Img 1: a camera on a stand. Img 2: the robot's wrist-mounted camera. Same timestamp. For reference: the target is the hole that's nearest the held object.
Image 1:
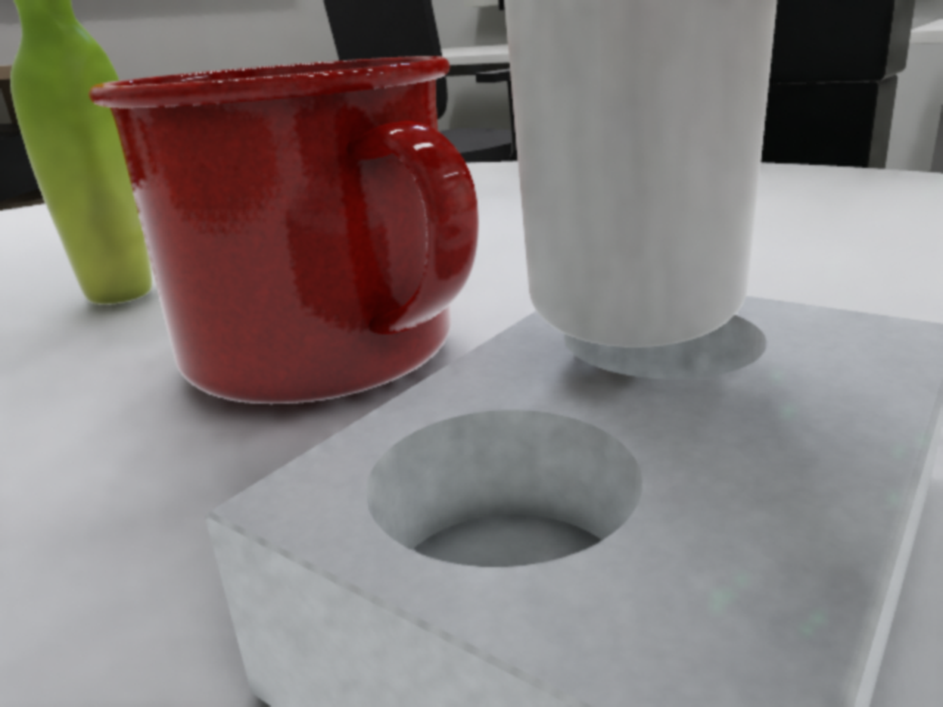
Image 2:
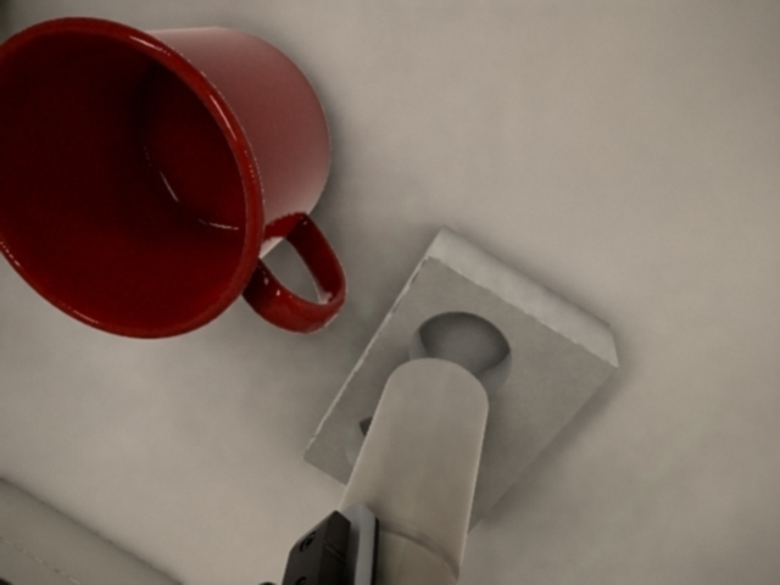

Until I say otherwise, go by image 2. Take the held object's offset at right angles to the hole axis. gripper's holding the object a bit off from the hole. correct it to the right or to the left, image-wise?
to the right
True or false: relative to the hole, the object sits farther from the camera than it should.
True
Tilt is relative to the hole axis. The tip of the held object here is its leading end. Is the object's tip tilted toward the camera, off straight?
Yes.
